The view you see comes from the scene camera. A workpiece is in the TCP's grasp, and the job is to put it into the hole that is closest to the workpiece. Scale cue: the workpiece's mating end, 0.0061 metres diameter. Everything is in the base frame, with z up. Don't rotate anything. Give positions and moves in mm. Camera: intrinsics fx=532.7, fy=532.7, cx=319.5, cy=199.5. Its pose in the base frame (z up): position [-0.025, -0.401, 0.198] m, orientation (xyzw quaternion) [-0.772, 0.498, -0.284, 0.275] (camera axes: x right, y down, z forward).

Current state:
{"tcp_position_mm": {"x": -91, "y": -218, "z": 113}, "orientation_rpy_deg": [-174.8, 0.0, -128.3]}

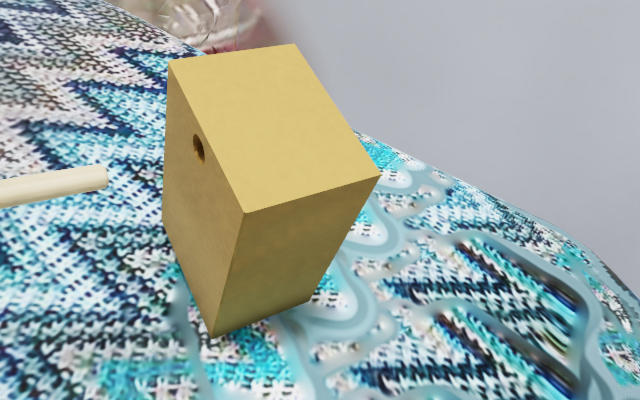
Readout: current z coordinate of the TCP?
113
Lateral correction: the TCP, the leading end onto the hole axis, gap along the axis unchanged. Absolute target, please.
{"x": -88, "y": -215, "z": 111}
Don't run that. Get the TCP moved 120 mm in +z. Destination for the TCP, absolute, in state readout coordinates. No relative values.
{"x": -91, "y": -218, "z": 233}
